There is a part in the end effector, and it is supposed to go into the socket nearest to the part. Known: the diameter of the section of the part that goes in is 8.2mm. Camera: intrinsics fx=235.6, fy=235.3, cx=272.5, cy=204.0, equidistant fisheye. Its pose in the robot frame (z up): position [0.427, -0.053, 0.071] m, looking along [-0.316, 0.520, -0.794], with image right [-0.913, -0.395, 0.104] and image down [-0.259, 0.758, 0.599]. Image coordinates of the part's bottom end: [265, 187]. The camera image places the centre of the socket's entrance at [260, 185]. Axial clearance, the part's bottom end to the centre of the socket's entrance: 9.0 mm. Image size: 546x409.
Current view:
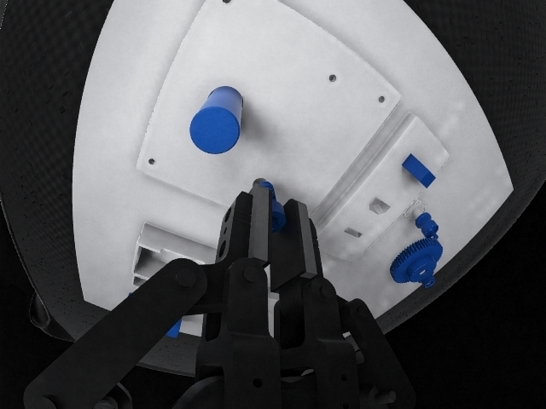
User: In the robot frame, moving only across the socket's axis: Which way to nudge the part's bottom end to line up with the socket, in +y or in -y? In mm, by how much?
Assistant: +y, 4.4 mm

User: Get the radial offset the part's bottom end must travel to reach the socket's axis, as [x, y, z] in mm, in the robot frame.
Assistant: [0.4, 4.4, 0.0]

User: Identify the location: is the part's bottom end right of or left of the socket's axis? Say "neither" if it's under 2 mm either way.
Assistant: right

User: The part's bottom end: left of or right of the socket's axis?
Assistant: right

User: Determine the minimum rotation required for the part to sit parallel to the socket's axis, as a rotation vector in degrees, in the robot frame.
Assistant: [-1, 1, 0]

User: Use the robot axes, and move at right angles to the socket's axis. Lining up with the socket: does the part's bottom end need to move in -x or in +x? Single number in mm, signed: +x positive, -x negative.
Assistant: 0.4

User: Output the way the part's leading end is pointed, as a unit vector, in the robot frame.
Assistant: [0.01, 0.02, -1.00]

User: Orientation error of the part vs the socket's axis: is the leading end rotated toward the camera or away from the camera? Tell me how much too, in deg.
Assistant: Hard to tell from this view: somewhere between 3 degrees toward and 28 degrees away. I'd look again from closer, or from another side.

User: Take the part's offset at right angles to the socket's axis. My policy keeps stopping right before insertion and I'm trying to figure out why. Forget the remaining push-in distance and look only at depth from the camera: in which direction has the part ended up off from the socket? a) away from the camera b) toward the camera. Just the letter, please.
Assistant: b

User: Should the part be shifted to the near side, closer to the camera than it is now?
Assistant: No

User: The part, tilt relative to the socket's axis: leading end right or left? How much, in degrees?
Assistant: Hard to tell from this view: probably between 23 degrees left and 8 degrees right. I'd look again from closer, or from another side.
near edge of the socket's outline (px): [259, 178]
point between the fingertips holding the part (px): [270, 217]
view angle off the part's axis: 33 degrees
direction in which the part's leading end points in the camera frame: [-0.12, -0.59, 0.80]
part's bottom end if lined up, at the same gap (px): [261, 194]
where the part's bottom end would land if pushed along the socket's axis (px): [264, 178]
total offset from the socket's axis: 4.4 mm
